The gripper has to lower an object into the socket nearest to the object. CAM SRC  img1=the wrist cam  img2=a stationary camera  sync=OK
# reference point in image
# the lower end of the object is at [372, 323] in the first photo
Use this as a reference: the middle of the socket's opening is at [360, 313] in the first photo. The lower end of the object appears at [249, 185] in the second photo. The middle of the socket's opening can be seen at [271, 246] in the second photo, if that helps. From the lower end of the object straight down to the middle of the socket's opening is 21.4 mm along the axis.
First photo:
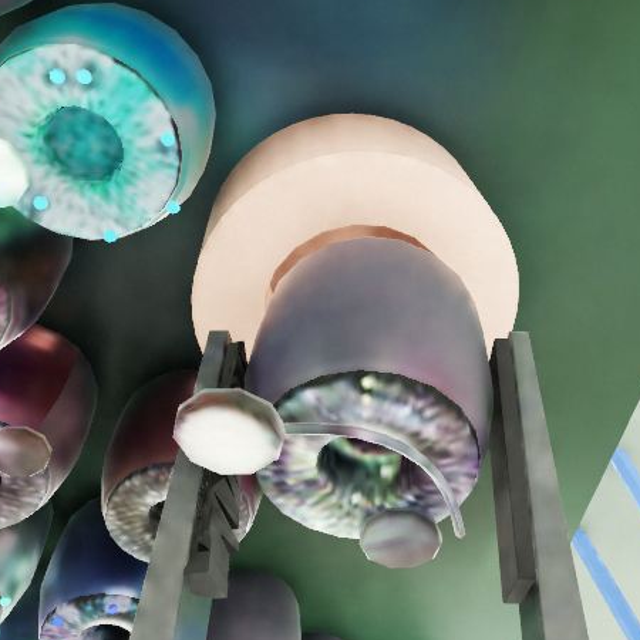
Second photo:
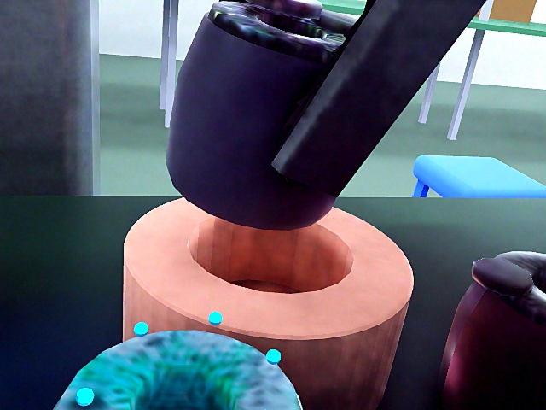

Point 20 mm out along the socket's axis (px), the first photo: [367, 353]
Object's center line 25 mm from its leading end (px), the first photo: [369, 391]
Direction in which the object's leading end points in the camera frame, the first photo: [0.01, -0.57, 0.82]
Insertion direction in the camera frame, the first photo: [-0.13, -0.50, 0.85]
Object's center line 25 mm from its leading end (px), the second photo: [271, 105]
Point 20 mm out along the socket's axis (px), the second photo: [279, 188]
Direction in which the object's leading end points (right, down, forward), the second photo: [-0.25, 0.85, 0.47]
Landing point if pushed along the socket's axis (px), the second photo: [242, 248]
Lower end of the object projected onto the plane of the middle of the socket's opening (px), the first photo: [364, 282]
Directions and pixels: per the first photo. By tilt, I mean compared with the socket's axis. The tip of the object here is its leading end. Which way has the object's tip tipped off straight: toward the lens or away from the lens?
Toward the lens, by 3°.
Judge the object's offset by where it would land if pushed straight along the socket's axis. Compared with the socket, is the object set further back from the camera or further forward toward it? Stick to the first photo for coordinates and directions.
Further forward
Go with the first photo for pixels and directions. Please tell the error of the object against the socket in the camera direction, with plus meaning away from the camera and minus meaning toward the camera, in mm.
-9.2 mm
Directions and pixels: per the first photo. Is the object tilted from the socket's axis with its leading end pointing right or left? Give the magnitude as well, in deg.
Right, 8 degrees
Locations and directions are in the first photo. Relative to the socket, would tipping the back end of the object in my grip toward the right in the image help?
Yes
